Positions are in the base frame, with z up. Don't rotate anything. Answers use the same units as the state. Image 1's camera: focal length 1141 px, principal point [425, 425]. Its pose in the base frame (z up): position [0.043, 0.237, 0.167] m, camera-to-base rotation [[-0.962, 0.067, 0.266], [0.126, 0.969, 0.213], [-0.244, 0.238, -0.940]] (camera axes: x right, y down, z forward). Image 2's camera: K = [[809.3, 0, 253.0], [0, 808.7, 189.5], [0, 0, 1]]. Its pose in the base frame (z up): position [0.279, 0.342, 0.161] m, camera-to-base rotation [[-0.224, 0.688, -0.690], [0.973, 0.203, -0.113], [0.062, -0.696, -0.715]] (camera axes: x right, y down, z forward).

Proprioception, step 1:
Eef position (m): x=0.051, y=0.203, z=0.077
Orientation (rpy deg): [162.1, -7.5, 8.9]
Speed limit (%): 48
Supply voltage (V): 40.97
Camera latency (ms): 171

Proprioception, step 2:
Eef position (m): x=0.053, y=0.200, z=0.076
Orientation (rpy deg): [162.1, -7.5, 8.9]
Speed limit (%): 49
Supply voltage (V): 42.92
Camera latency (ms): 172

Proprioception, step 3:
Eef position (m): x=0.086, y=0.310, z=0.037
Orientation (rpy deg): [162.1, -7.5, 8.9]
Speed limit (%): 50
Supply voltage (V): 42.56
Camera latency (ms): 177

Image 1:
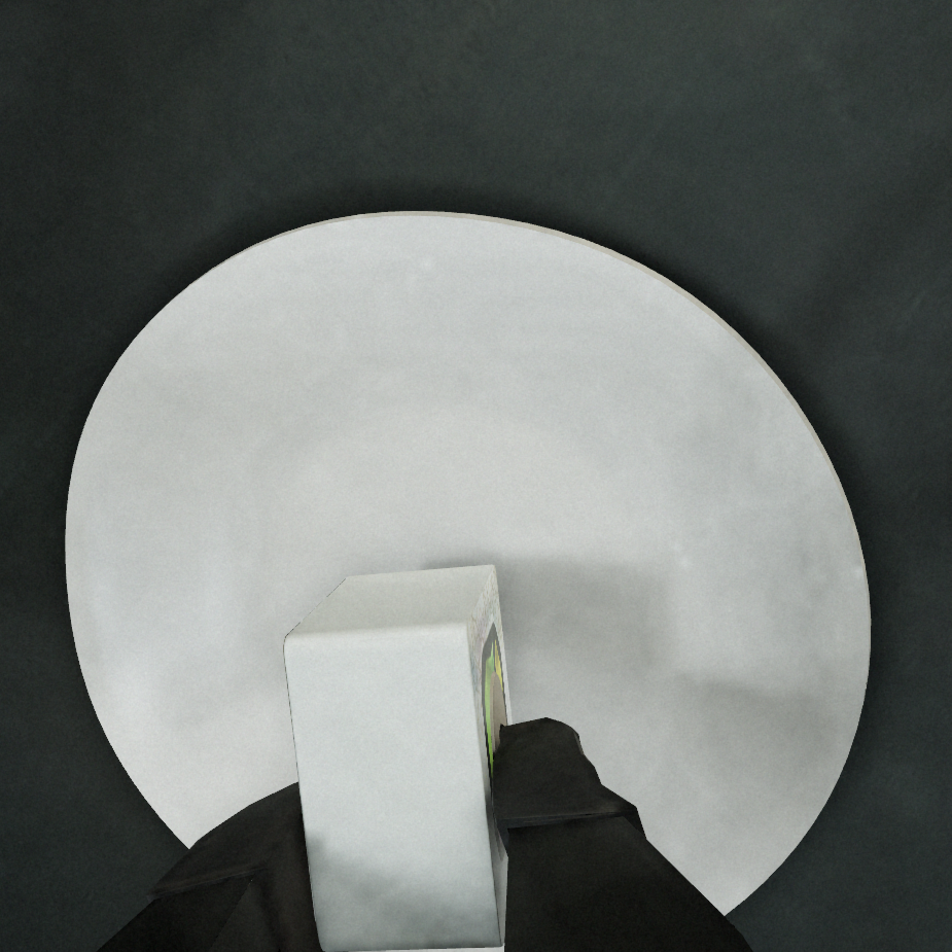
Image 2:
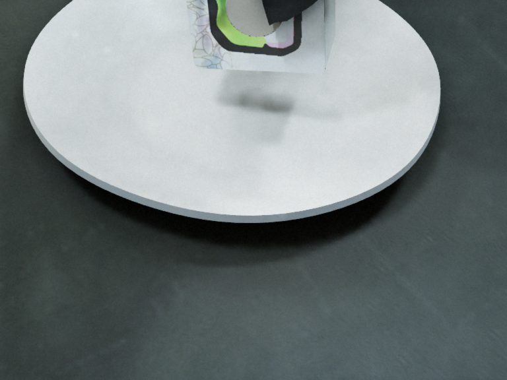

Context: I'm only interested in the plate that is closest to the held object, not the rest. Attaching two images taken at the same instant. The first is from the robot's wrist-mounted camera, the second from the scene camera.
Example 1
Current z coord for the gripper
0.037 m
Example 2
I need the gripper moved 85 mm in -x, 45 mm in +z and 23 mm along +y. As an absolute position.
x=0.001, y=0.333, z=0.082
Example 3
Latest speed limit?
50%
